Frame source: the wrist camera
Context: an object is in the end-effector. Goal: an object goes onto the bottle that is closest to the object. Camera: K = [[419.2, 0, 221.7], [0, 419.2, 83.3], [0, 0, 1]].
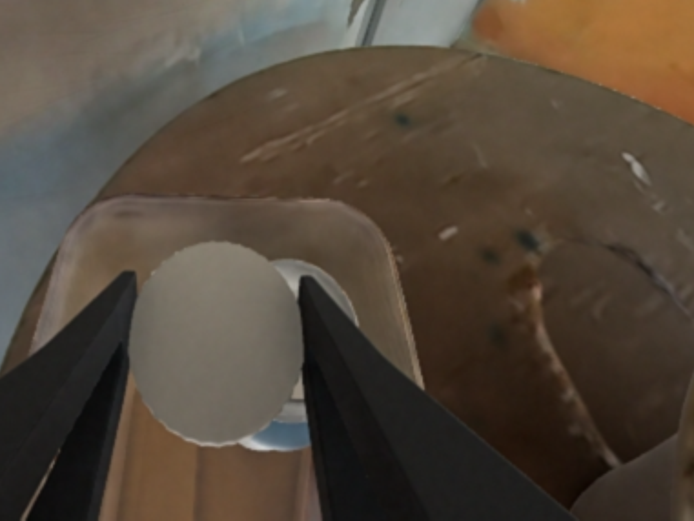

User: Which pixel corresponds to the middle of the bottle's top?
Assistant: [293, 324]
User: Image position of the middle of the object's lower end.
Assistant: [216, 340]
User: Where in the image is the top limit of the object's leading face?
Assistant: [217, 258]
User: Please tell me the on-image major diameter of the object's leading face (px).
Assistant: 188
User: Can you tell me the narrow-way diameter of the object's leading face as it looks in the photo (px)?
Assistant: 161
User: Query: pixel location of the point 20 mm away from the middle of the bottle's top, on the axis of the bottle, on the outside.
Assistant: [305, 303]
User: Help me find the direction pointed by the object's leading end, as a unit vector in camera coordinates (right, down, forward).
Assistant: [-0.01, 0.67, 0.74]
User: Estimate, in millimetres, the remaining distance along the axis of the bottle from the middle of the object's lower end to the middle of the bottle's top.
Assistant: Can't tell exactly from nearly end-on: roughly 0 to 5 mm. A look from the side would help.
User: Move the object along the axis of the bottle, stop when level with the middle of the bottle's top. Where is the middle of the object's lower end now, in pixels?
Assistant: [216, 342]
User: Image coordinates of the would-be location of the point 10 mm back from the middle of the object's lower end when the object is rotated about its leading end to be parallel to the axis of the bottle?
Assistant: [216, 331]
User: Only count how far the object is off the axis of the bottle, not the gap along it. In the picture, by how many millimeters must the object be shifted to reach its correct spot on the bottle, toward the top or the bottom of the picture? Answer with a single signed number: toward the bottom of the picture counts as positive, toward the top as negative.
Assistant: -4 mm
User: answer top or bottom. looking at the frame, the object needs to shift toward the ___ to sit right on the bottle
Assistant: top
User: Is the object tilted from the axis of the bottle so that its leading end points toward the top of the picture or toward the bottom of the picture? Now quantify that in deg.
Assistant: 0 degrees
